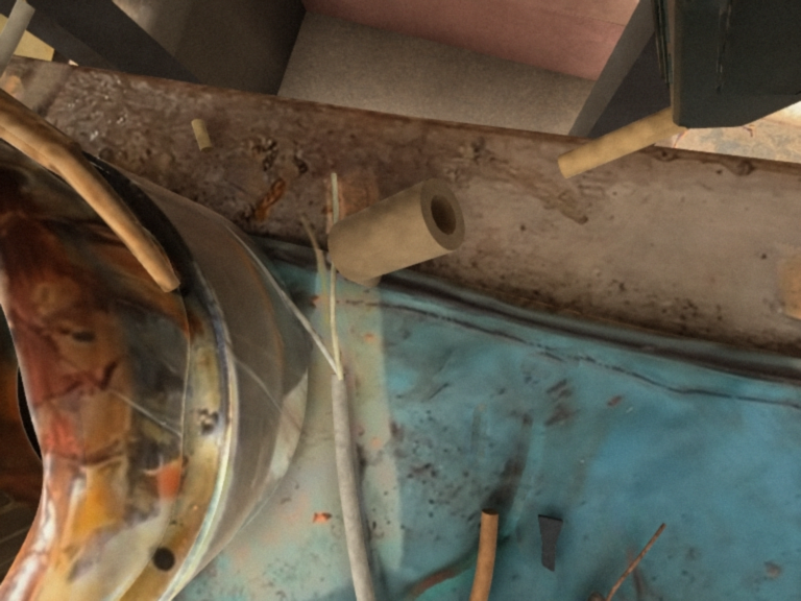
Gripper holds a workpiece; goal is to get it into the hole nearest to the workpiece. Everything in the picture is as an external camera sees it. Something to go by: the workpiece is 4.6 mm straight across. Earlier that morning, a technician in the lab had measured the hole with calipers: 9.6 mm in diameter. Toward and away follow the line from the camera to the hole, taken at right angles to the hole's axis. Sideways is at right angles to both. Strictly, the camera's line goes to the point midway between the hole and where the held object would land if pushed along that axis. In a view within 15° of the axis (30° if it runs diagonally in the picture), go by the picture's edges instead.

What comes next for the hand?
It's lined up and straight, so slide it straight in.
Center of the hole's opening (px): [443, 214]
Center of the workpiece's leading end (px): [562, 166]
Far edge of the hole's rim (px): [453, 210]
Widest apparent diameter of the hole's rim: 42 px
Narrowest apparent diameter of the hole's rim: 22 px
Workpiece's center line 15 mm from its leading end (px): [651, 129]
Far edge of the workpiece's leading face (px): [566, 165]
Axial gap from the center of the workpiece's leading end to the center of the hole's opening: 27 mm
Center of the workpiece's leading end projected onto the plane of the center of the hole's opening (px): [443, 214]
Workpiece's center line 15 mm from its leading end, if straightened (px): [651, 131]
